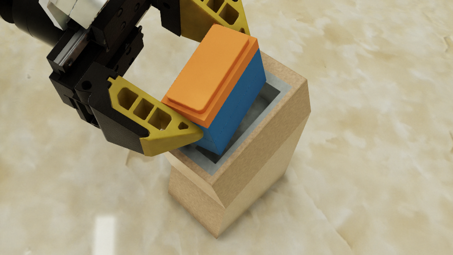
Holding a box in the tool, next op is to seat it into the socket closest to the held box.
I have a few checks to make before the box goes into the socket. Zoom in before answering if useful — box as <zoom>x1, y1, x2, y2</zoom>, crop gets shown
<zoom>100, 0, 310, 210</zoom>
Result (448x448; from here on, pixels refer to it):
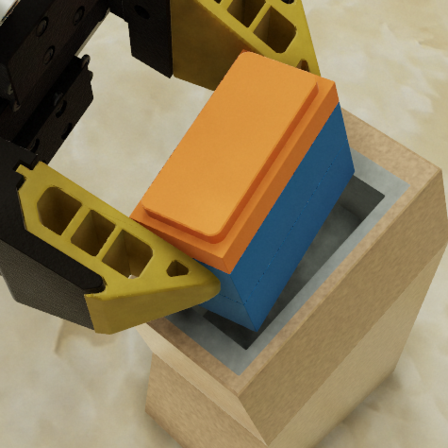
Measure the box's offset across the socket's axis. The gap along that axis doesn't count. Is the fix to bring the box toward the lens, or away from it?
Toward the lens, 2.4 mm.
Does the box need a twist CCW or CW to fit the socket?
It needs a 12° twist CW.
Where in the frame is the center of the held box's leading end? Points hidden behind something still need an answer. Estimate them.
[265, 231]
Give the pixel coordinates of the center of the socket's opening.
[275, 242]
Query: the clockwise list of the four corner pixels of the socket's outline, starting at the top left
[303, 142], [385, 195], [246, 350], [166, 288]
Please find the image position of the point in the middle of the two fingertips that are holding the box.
[263, 197]
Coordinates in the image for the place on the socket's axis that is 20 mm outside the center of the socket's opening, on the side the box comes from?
[263, 210]
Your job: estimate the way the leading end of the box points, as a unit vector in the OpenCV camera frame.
[0.19, 0.46, 0.87]
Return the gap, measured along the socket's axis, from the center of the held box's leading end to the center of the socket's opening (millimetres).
4.4
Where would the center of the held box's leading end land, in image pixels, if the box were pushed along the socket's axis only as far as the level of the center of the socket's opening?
[267, 238]
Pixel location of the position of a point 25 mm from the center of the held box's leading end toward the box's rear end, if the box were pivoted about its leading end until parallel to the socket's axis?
[248, 191]
